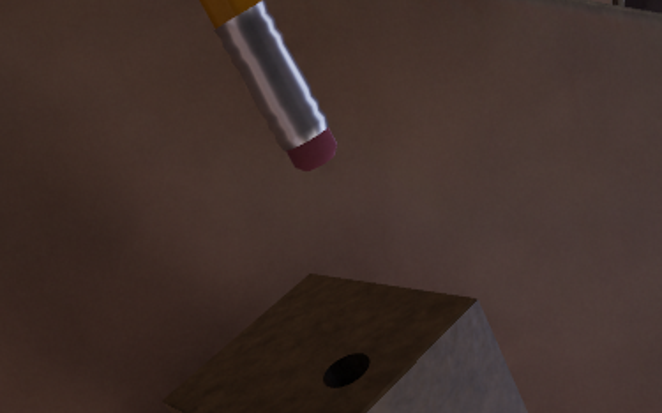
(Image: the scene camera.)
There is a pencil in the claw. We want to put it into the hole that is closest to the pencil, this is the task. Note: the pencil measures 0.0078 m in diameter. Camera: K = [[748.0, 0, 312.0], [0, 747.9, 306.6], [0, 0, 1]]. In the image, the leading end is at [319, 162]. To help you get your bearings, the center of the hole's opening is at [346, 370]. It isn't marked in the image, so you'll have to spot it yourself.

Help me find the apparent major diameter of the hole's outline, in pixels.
52
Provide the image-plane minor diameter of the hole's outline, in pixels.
27
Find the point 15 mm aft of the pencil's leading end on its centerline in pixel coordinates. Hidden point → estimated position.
[266, 64]
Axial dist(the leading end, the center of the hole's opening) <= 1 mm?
No
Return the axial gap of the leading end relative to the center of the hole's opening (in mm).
32.9
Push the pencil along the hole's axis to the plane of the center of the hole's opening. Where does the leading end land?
[410, 341]
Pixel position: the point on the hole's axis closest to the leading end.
[248, 198]
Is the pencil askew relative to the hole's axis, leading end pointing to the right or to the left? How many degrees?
1° right
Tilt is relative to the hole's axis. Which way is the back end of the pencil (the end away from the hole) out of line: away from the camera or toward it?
Away from the camera
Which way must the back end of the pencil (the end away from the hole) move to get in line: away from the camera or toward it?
Toward it
